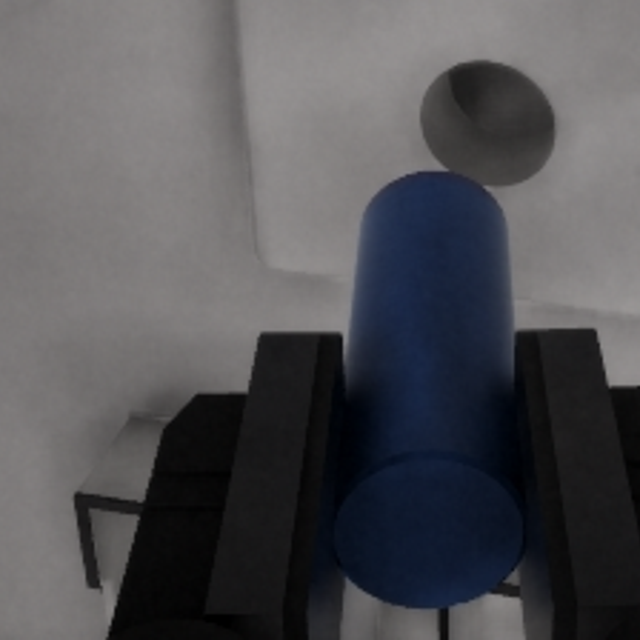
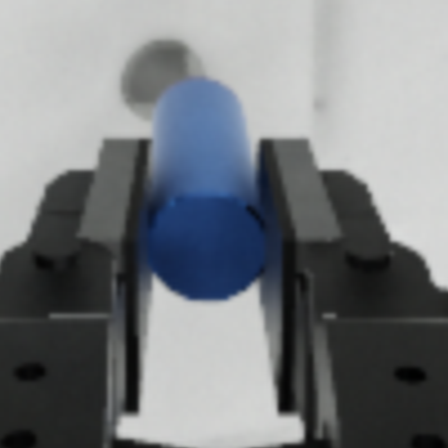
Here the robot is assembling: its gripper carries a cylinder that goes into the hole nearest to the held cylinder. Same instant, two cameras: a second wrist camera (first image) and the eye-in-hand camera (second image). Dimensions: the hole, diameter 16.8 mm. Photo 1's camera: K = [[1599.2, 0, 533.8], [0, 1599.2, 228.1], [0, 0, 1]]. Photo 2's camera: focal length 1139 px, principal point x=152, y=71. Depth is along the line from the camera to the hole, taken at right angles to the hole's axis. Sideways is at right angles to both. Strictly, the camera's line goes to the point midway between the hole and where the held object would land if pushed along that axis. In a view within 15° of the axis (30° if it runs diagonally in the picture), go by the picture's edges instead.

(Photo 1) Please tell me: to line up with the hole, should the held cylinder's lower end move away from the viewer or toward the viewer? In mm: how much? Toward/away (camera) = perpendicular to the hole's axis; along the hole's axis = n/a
0.0 mm

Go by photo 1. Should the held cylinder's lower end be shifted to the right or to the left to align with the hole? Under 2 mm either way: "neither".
neither

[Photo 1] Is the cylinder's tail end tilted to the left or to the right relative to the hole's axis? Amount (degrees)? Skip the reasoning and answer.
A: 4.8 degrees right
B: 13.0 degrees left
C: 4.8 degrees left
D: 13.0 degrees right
D

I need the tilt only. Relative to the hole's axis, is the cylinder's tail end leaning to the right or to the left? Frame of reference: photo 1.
Right

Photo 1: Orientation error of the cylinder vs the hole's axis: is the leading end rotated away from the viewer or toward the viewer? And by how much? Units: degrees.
8.2 degrees away

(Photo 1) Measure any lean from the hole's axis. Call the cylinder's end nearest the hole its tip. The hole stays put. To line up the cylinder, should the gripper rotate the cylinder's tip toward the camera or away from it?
Rotate the tip 8.2° toward the camera.
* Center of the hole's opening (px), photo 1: x=487, y=125
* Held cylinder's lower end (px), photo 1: x=433, y=234
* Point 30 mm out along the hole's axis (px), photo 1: x=422, y=247
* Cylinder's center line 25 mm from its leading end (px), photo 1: x=435, y=361
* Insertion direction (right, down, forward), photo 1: [0.20, -0.48, 0.85]
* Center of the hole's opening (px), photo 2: x=163, y=81
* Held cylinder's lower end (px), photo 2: x=198, y=120
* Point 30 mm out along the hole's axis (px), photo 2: x=206, y=127
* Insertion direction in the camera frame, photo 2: [-0.23, -0.25, 0.94]
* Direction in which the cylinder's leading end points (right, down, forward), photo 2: [0.03, -0.29, 0.96]
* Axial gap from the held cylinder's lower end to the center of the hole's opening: 26.8 mm
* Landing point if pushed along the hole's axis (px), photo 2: x=161, y=80
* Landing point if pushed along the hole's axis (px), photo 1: x=490, y=127

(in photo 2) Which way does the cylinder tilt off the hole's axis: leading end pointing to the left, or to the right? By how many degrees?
15.1 degrees right

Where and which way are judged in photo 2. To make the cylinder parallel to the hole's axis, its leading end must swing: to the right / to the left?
Left
